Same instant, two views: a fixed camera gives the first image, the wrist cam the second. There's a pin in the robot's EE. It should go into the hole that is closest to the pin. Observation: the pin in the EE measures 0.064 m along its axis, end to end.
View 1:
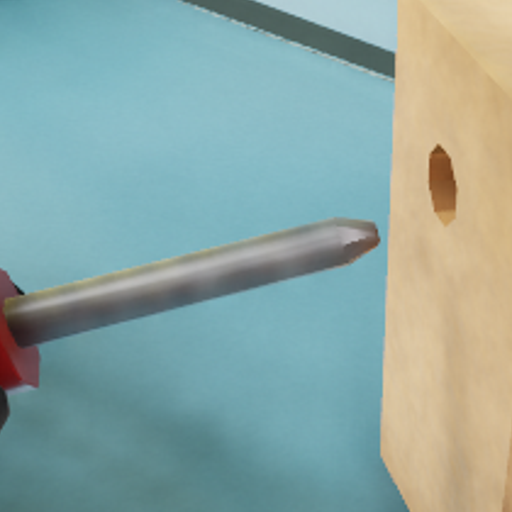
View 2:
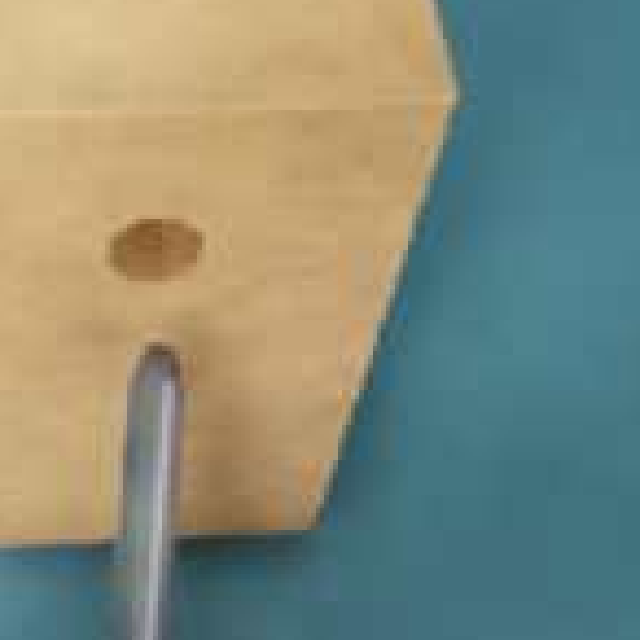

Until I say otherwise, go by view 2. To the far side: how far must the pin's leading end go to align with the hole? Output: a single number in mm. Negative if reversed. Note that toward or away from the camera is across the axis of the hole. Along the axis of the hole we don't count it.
-4.8
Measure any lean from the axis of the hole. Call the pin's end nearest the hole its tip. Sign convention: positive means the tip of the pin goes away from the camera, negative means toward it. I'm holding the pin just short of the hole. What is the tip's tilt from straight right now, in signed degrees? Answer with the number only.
-13.3
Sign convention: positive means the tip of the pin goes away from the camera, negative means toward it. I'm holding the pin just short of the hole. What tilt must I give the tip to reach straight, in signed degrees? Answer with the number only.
13.3
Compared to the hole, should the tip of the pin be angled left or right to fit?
Left.
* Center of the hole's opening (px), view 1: (442, 185)
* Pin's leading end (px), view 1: (378, 232)
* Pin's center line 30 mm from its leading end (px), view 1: (94, 304)
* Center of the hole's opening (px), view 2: (154, 250)
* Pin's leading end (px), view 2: (159, 347)
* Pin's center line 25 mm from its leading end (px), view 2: (139, 614)
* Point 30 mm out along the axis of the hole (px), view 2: (193, 537)
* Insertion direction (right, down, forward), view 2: [-0.08, -0.89, 0.44]
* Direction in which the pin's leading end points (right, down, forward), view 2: [0.08, -0.98, 0.20]
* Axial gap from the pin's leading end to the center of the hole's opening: 7.1 mm
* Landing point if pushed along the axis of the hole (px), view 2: (151, 285)
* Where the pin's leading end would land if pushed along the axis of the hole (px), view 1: (440, 225)
